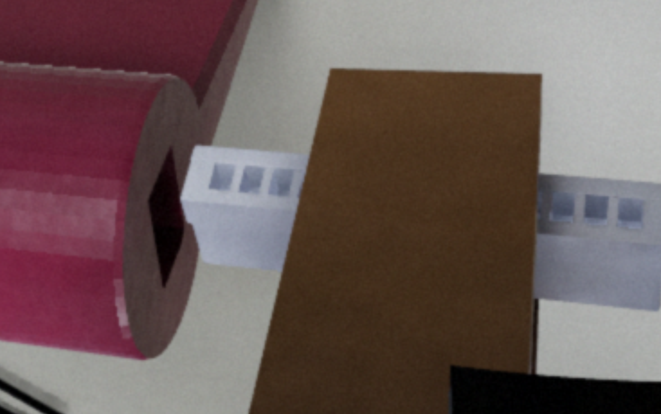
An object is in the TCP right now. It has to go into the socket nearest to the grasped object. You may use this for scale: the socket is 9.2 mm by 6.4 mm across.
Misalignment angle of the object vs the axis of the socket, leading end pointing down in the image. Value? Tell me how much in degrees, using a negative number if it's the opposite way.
0
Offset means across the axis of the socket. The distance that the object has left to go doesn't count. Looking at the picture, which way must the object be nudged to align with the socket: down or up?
Down
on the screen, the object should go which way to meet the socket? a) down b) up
a
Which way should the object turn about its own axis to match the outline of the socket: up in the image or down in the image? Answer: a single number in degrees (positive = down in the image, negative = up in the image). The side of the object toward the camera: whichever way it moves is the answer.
-11
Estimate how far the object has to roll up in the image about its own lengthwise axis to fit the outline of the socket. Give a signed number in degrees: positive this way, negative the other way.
11
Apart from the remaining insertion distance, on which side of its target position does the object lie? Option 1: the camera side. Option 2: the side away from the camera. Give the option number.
1
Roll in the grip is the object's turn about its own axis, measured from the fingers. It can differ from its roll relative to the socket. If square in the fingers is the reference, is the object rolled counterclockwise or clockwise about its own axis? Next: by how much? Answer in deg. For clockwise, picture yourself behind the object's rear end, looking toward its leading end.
Counterclockwise, 10°
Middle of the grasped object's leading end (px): (195, 204)
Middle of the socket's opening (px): (167, 217)
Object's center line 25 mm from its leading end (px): (569, 239)
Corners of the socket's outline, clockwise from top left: (171, 143), (185, 232), (163, 291), (147, 200)
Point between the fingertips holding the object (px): (438, 193)
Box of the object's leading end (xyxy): [177, 143, 211, 263]
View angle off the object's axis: 75°
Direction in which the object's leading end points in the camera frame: [-0.94, -0.06, 0.33]
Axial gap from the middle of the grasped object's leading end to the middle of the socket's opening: 0.41 cm
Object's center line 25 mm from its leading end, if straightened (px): (568, 242)
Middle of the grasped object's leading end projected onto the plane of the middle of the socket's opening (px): (138, 198)
